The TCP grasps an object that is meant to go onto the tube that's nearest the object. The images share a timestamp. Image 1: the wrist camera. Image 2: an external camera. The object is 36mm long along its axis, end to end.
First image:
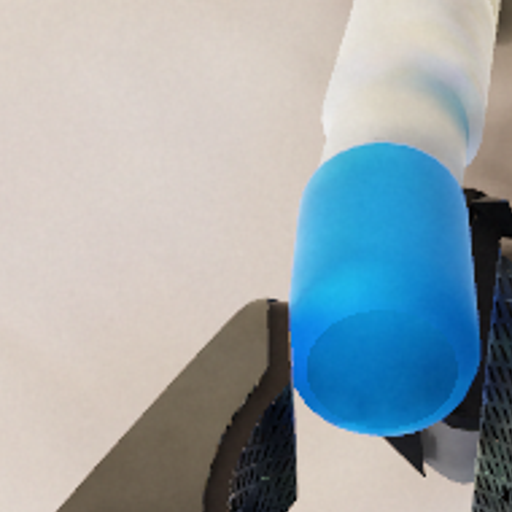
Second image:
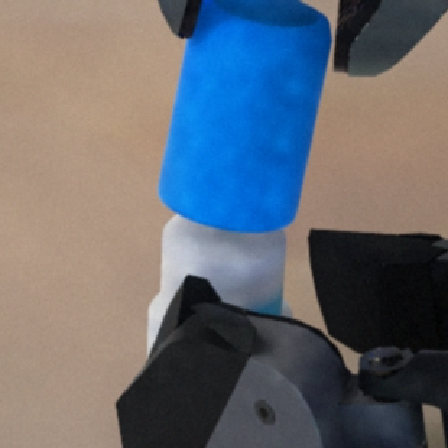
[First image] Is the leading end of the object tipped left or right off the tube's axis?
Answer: Left

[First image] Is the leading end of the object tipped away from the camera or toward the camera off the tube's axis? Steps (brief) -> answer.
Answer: If it were straight, the object would be seen about 40° from end-on
It's seen about 30° from end-on
Its rear end leans 40 - 30 = 10° toward the camera, so its leading end points away from the camera
Final answer: Away

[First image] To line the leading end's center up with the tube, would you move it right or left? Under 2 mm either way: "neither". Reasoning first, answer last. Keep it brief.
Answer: Leading end at [383, 218], tube at [388, 191]
Gap along the axis ≈ 6.0 mm
Pushed straight on, it lands at [388, 192]
Its miss has a component of 0.6 px right
Scale that way ≈ 6.69 px/mm
Offset = 0.6 / 6.69 = 0.1 mm
Final answer: neither
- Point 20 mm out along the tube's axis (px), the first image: [368, 281]
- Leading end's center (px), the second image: [226, 202]
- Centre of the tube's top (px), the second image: [224, 231]
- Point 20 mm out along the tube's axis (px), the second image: [229, 131]
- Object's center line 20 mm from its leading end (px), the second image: [248, 96]
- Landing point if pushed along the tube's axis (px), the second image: [225, 232]
